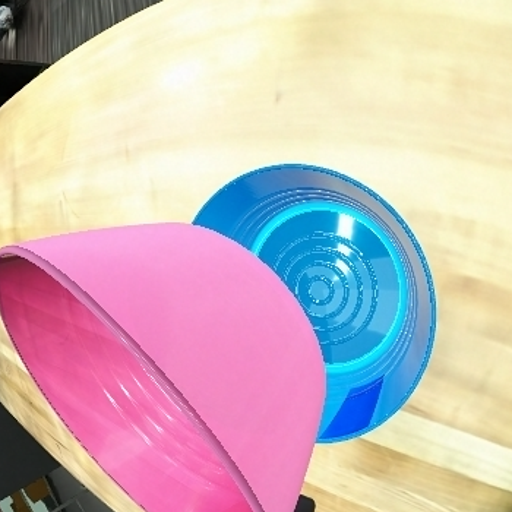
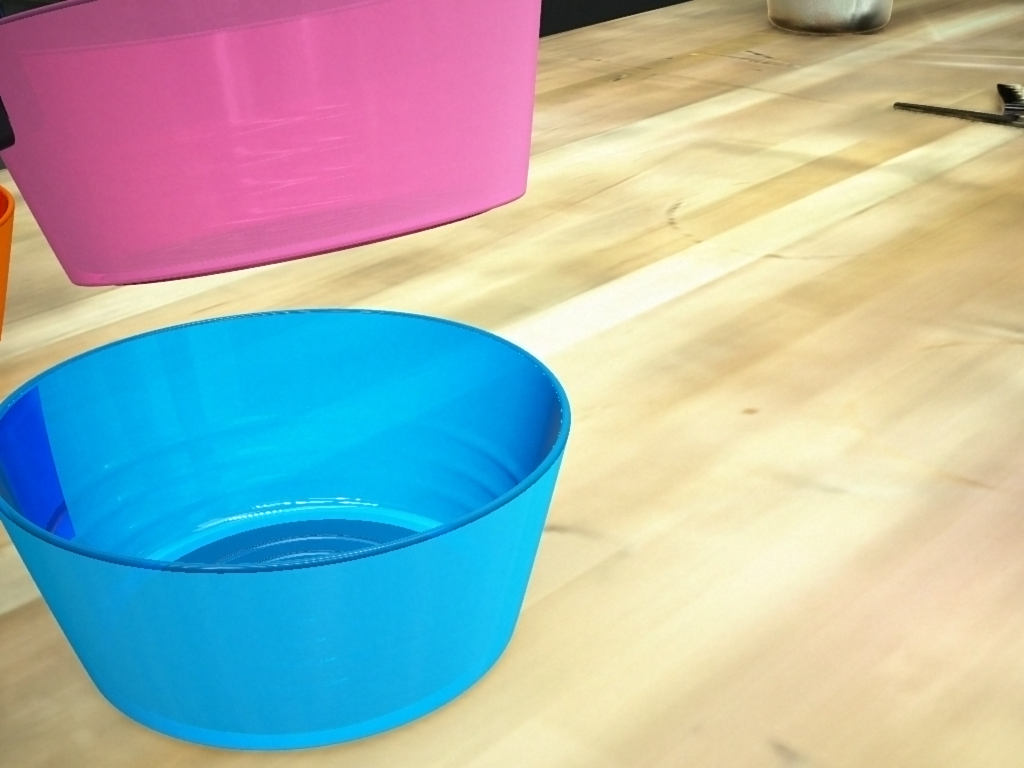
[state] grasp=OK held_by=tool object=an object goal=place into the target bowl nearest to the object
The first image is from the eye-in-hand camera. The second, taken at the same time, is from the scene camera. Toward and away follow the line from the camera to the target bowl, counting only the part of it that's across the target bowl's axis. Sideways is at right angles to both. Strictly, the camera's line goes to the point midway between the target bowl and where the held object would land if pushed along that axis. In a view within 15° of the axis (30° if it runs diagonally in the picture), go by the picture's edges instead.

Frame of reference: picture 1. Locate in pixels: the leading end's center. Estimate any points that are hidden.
[206, 346]

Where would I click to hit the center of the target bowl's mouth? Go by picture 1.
[286, 314]

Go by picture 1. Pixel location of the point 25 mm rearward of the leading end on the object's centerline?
[158, 388]

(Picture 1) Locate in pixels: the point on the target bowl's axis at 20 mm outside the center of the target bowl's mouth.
[264, 328]

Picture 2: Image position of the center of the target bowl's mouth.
[280, 416]

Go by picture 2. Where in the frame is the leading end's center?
[305, 241]

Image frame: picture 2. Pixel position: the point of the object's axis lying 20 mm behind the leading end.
[284, 145]

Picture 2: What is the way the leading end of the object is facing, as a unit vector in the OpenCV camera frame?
[0.19, 0.96, 0.19]

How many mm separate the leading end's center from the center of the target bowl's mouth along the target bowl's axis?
31.5 mm

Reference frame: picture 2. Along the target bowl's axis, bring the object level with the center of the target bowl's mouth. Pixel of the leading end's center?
[317, 379]

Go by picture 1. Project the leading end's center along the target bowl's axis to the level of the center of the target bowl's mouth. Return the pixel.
[249, 323]

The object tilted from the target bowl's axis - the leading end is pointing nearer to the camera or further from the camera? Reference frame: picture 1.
nearer

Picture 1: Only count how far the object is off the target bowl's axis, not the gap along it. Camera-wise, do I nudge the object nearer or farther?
nearer
